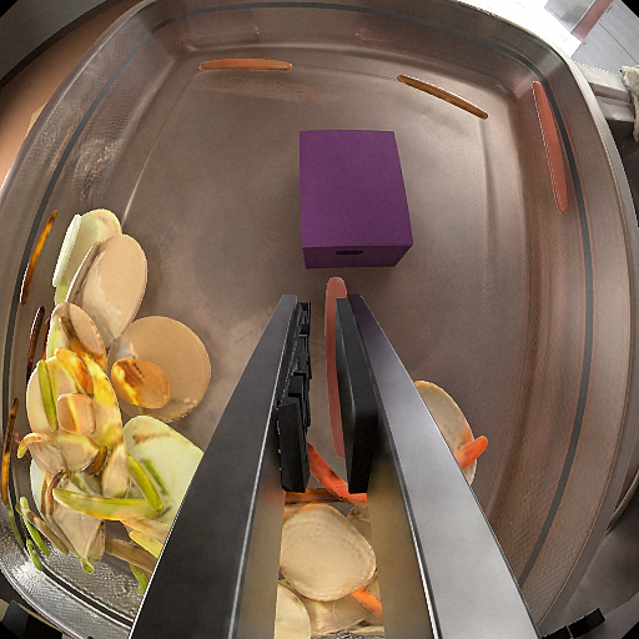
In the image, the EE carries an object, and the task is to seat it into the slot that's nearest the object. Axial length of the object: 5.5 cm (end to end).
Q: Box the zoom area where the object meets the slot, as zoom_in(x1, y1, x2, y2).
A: zoom_in(270, 200, 400, 330)
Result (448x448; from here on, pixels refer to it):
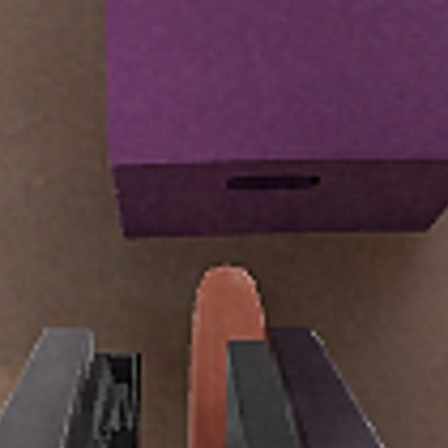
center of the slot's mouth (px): (271, 182)
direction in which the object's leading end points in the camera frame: [-0.05, -0.99, 0.09]
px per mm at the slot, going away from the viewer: 3.6
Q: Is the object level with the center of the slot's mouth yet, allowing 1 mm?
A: no
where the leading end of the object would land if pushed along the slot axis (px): (220, 180)
